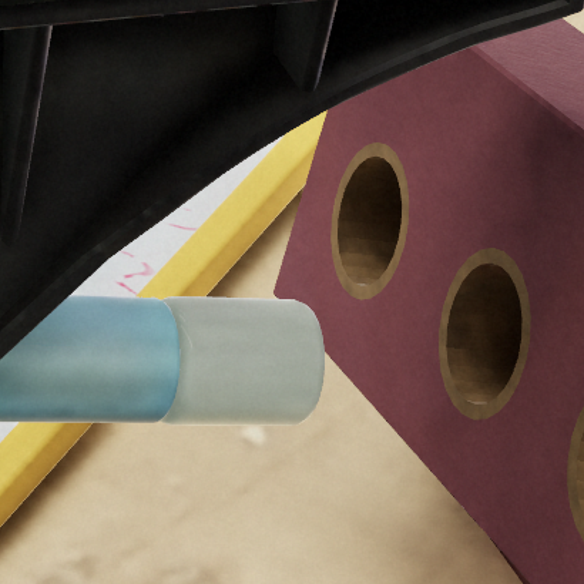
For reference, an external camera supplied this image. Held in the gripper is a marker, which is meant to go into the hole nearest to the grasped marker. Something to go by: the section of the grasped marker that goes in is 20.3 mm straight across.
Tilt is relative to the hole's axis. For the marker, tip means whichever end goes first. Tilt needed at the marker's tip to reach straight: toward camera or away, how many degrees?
Away, 2.5°
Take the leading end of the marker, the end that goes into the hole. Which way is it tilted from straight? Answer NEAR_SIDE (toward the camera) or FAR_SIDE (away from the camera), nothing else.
NEAR_SIDE
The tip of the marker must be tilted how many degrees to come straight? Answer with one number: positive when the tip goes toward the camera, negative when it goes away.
-2.5°
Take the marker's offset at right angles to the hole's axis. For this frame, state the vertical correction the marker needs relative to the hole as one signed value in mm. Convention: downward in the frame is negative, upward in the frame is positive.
+7.6 mm
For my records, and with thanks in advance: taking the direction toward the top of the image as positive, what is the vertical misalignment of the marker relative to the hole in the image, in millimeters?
-7.6 mm
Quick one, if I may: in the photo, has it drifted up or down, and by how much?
Down, 7.6 mm
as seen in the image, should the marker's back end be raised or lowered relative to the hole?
it should be raised.
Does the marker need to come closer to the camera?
Yes.
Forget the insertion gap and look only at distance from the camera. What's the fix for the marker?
Move it toward the camera.
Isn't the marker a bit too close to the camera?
No
